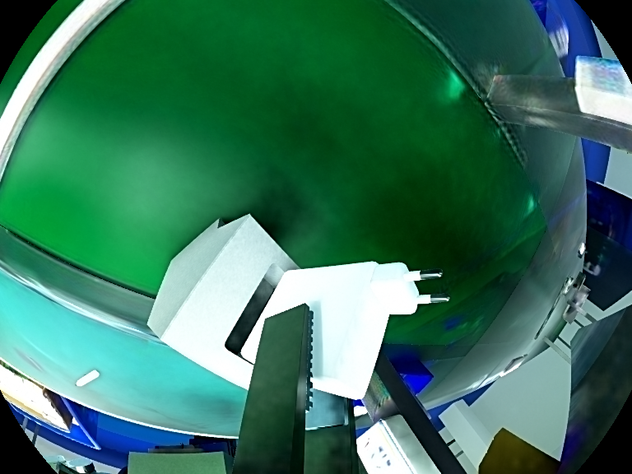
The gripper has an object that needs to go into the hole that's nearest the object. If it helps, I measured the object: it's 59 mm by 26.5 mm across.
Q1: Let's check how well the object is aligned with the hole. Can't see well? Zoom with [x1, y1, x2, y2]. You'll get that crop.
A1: [80, 104, 450, 474]
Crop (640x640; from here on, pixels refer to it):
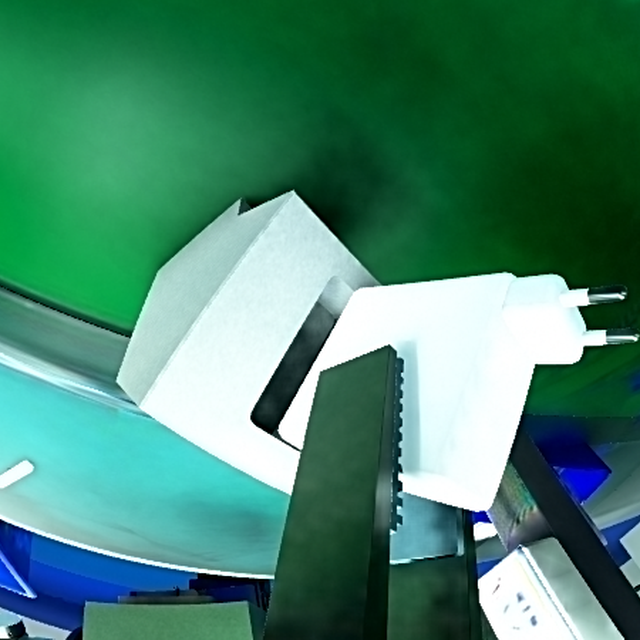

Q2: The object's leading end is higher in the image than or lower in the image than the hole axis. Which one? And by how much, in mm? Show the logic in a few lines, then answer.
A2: Leading end at (340, 375), hole at (320, 364)
Gap along the axis ≈ 4.7 mm
Pushed straight in, it lands at (332, 374)
Its miss has a component of 8.1 px toward the bottom of the picture
Scale that way ≈ 2.83 px/mm
Offset = 8.1 / 2.83 = 2.9 mm
Final answer: lower, 2.9 mm

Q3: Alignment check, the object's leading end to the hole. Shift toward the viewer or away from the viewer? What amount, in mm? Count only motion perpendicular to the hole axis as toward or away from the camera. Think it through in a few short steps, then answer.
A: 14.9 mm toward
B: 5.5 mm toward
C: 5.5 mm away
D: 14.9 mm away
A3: Leading end at (340, 375), hole at (320, 364)
Gap along the axis ≈ 4.7 mm
Pushed straight in, it lands at (332, 374)
Its miss has a component of 12.7 px away from the viewer
Scale that way ≈ 2.31 px/mm
Offset = 12.7 / 2.31 = 5.5 mm
Final answer: B

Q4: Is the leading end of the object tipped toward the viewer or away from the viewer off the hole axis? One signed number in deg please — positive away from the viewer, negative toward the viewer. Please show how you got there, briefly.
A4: Leading end at (340, 375)
50 mm back along its center line: (463, 388)
If it were straight, that would be at (460, 389)
The difference has a component of 2.6 px away from the viewer
At about 2.19 px/mm, that's 2.6 / 2.19 = 1.2 mm
Its tail end leans asin(1.2 / 50) = 1° that way, so its leading end points toward the viewer
Final answer: -1

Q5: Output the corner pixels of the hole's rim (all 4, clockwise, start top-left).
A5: (334, 271), (380, 317), (309, 457), (246, 420)

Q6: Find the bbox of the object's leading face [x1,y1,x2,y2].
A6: [273, 288, 393, 463]

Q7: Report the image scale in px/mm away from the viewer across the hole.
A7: 2.4

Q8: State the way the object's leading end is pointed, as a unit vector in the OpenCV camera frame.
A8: [-0.75, 0.16, 0.64]
